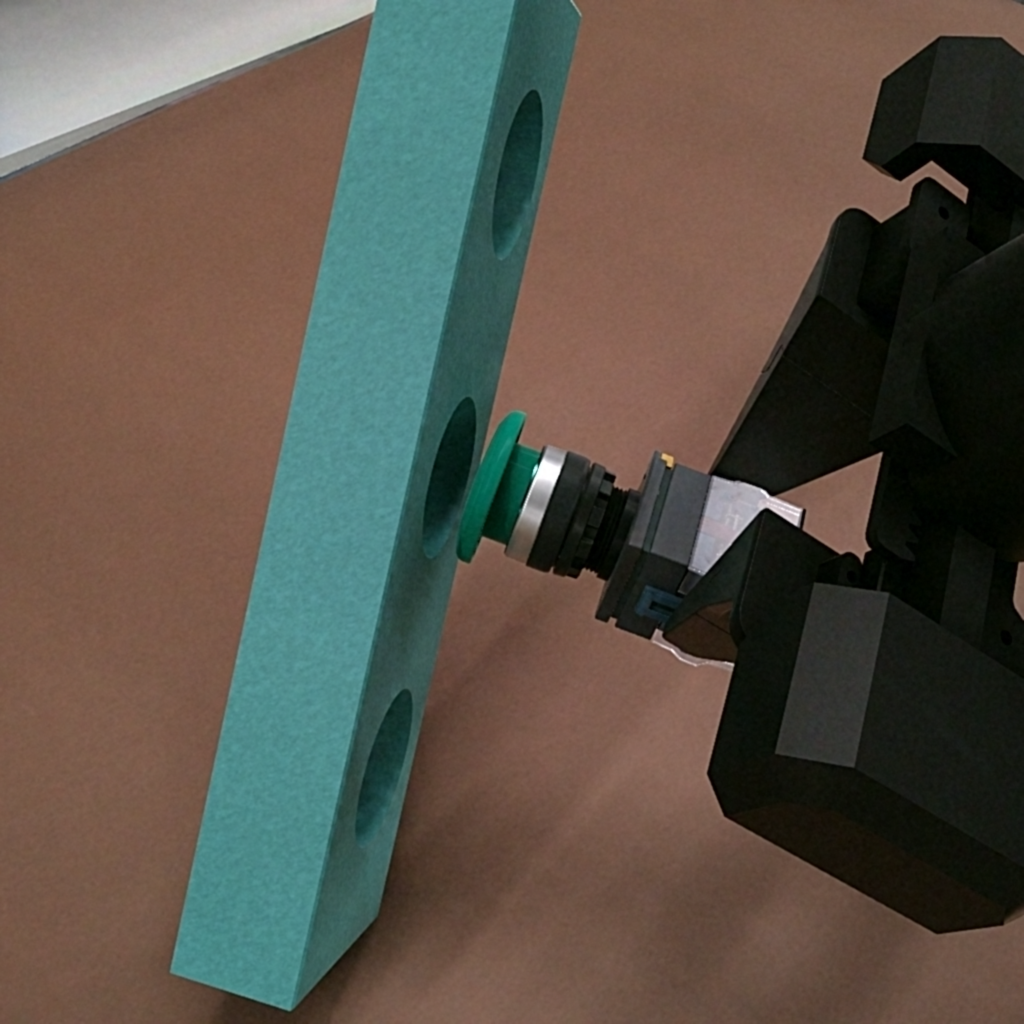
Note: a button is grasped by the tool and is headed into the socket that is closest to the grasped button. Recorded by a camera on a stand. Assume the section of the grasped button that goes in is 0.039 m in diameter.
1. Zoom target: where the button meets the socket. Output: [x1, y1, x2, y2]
[340, 290, 730, 680]
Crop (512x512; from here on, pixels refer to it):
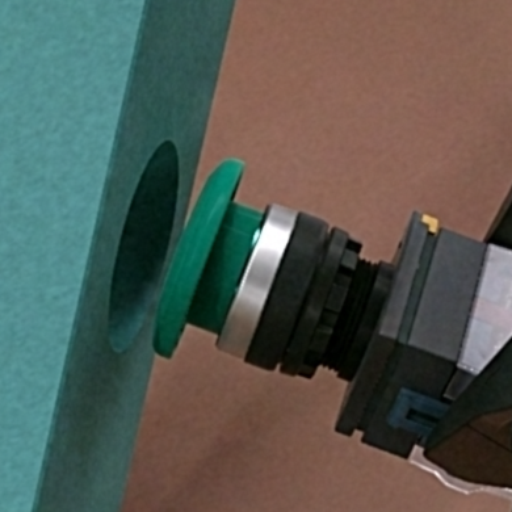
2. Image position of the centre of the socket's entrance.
(144, 246)
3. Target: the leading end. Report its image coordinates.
(176, 250)
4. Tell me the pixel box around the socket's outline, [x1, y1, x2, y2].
[108, 140, 178, 351]
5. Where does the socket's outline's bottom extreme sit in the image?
(118, 352)
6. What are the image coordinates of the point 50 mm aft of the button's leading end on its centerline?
(429, 345)
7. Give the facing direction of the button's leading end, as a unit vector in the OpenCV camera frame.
[-0.94, -0.35, 0.01]
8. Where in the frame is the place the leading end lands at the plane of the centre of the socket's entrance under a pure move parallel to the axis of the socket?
(143, 242)
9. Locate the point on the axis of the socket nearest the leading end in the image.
(176, 254)
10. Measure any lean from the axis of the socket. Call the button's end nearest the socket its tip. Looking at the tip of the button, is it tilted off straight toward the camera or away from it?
Toward
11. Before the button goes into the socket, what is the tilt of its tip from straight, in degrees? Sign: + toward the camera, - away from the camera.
+10°
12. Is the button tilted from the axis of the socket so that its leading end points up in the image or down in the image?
Up
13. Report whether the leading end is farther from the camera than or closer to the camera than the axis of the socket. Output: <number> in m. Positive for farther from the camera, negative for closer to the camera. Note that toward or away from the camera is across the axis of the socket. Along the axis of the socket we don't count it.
-0.0015
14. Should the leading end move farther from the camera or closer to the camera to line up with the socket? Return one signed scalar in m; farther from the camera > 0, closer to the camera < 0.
+0.0015
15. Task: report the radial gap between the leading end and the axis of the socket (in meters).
0.0017 m
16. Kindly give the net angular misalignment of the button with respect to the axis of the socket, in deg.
12°
